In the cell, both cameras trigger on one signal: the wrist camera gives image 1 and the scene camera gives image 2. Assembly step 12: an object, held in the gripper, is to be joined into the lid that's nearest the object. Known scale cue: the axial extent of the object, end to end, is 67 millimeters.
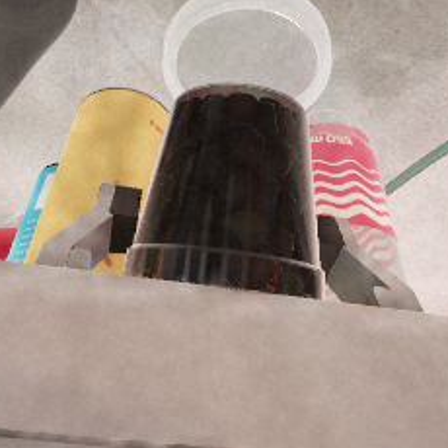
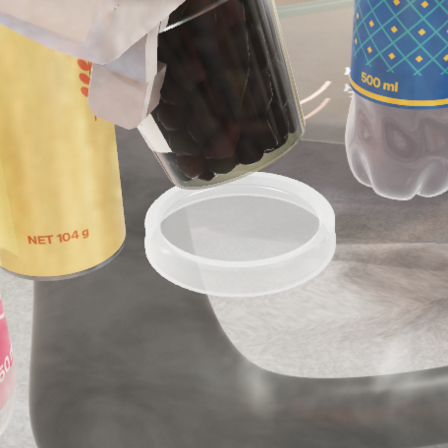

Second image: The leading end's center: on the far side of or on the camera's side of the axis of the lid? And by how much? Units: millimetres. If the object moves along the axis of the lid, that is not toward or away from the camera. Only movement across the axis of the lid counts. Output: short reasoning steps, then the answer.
The second image: leading end at (238, 154), lid at (239, 215)
The first image: leading end at (238, 113), lid at (245, 73)
Let g be the gap along the axis, d the offset away from the second image's camera, and s the offset to the right in the second image
s ≈ 0.0 mm
In the second image it looks 21.4 mm out along the axis: 0.86 g + 0.52 d = 21.4
In the first image it looks -2.8 mm across the axis (right is positive): -1.0 d - 0.09 s = -2.8
Solving: g = 23.2 mm, d = 2.8 mm
So: far side, 2.8 mm

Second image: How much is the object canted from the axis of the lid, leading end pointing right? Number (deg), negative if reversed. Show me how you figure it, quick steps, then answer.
Leading end at (238, 154)
50 mm back along its center line: (181, 19)
If it were straight, that would be at (235, 12)
The difference has a component of 54.5 px left
At about 3.1 px/mm, that's 54.5 / 3.1 = 17.6 mm
Its back end leans asin(17.6 / 50) = 21° that way, so its leading end points right
So: 21

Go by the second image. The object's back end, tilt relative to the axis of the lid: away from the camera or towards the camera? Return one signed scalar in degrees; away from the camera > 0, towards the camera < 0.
8
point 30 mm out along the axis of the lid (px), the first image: (246, 125)
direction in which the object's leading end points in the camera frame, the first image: [0.12, -0.93, 0.35]
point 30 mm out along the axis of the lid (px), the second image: (238, 140)
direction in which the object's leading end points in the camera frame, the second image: [0.39, 0.82, 0.42]
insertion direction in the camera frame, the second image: [0.04, 0.81, 0.58]
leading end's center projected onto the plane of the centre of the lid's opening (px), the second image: (239, 211)
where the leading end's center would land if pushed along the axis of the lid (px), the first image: (238, 73)
